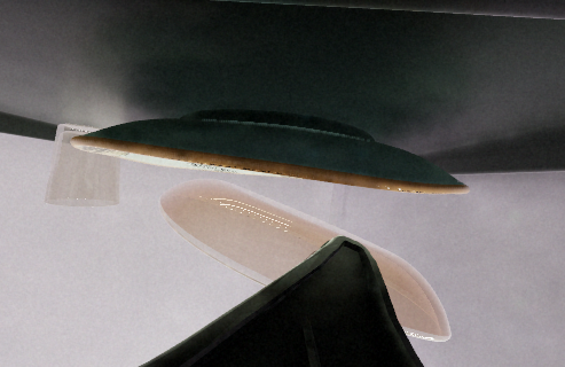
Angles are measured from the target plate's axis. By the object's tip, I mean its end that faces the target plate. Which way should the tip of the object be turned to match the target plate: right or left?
Left

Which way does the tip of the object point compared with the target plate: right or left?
Right

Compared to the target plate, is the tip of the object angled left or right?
Right.

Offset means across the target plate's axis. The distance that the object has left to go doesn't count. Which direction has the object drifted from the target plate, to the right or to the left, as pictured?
It has drifted to the right.

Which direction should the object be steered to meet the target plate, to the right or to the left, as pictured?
It should be steered to the left.

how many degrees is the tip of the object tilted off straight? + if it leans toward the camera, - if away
-4°

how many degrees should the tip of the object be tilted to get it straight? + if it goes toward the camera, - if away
+4°

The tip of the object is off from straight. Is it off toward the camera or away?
away
